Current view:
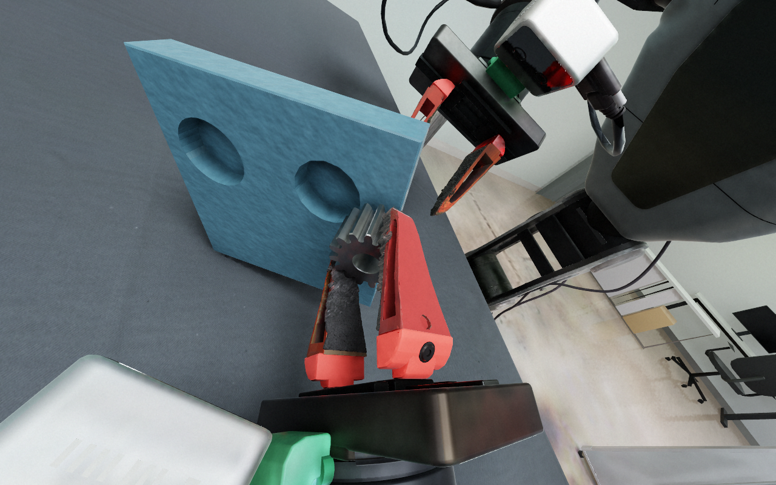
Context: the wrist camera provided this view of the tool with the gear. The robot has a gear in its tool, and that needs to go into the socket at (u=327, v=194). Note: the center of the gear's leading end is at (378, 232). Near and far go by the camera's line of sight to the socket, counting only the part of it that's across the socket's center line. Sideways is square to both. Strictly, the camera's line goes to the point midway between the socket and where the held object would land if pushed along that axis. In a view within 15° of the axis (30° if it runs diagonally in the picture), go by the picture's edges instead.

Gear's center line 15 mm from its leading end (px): (371, 250)
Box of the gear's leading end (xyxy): [344, 202, 414, 257]
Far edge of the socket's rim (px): (316, 216)
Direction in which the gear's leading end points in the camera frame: [0.22, -0.68, 0.70]
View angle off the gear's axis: 44°
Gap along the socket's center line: 10 mm
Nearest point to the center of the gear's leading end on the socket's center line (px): (319, 203)
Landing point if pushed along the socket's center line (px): (383, 222)
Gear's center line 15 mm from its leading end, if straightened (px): (370, 249)

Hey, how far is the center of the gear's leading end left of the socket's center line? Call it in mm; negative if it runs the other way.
-38

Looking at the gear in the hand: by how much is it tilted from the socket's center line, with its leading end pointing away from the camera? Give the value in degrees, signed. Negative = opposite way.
-1
